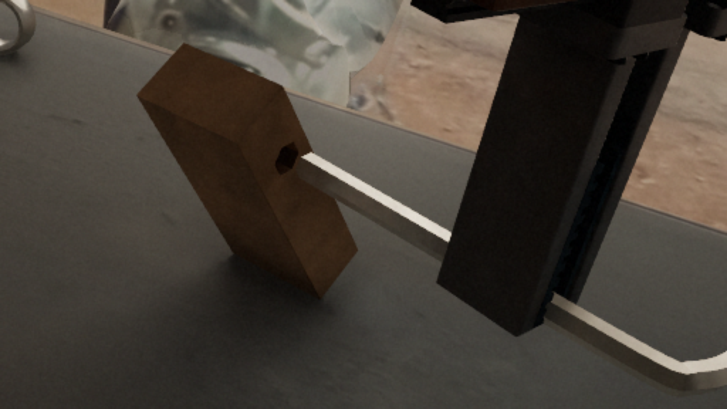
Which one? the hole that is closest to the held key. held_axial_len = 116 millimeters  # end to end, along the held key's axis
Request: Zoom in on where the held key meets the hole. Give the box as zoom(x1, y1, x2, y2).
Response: zoom(270, 100, 420, 250)
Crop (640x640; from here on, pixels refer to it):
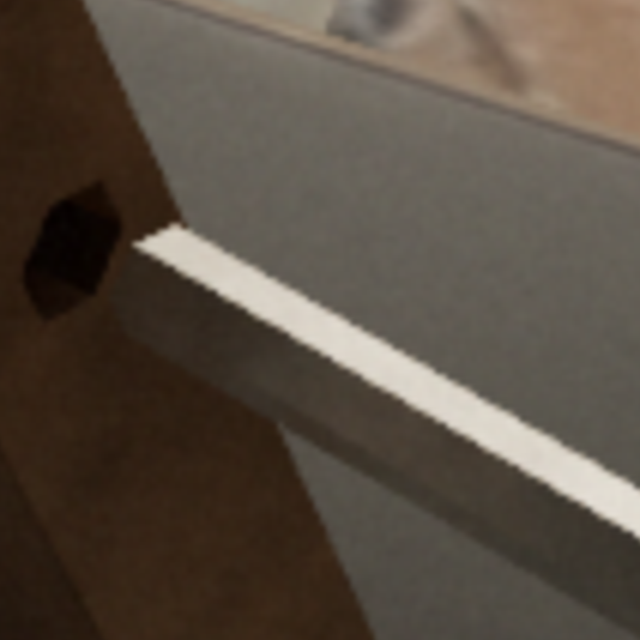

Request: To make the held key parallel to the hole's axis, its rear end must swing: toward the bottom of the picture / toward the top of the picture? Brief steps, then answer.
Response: Leading end at (151,279)
30 mm back along its center line: (527,501)
If it were straight, that would be at (552,468)
The difference has a component of 39.7 px toward the bottom of the picture
At about 17.67 px/mm, that's 39.7 / 17.67 = 2.2 mm
Its rear end leans asin(2.2 / 30) = 4° that way, so its leading end points toward the top of the picture
Answer: Up

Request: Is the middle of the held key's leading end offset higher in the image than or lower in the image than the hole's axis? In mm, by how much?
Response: 0.5 mm higher

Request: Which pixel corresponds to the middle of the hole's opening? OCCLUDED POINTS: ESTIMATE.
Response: (72,251)

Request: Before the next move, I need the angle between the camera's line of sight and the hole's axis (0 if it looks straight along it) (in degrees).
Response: 56

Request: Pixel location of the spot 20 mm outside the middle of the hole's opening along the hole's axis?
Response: (330,373)

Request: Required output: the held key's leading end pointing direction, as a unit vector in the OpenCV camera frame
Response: [-0.73, -0.43, 0.52]

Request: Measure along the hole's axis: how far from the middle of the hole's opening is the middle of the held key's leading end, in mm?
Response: 5.7 mm

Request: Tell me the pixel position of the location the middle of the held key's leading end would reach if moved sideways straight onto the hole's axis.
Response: (145,285)

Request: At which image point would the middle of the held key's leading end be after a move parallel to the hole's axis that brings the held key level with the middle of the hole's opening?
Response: (78,245)
